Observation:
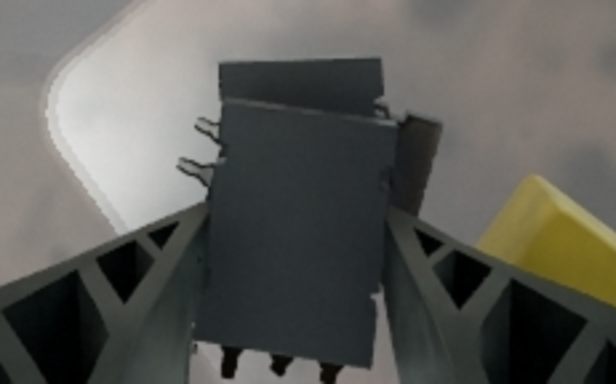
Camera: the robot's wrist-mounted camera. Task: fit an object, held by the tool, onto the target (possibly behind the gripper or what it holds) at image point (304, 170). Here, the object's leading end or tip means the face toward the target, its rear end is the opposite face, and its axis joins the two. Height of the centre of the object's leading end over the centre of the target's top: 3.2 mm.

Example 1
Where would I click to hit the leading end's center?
[296, 222]
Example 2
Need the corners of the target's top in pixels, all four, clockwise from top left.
[217, 61], [383, 56], [396, 284], [225, 285]
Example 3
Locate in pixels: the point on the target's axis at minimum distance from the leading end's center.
[303, 176]
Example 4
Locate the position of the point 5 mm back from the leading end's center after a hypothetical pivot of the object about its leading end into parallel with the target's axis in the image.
[293, 234]
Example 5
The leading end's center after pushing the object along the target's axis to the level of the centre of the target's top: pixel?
[298, 215]
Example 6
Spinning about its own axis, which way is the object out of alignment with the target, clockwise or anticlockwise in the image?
It's out clockwise.
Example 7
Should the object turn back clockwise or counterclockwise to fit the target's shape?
counterclockwise
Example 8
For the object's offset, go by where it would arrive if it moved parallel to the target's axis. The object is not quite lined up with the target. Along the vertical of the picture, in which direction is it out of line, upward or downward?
Downward
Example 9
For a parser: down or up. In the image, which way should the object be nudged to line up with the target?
up
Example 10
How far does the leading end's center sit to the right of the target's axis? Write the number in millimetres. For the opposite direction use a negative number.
-0.8
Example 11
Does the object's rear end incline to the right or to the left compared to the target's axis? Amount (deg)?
2° right
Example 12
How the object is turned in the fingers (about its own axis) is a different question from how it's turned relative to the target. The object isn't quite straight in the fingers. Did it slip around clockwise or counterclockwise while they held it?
It slipped around clockwise, 7 degrees.
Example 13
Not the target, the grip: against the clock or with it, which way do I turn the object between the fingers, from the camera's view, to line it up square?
against
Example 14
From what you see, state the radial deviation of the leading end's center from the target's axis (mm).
5.1
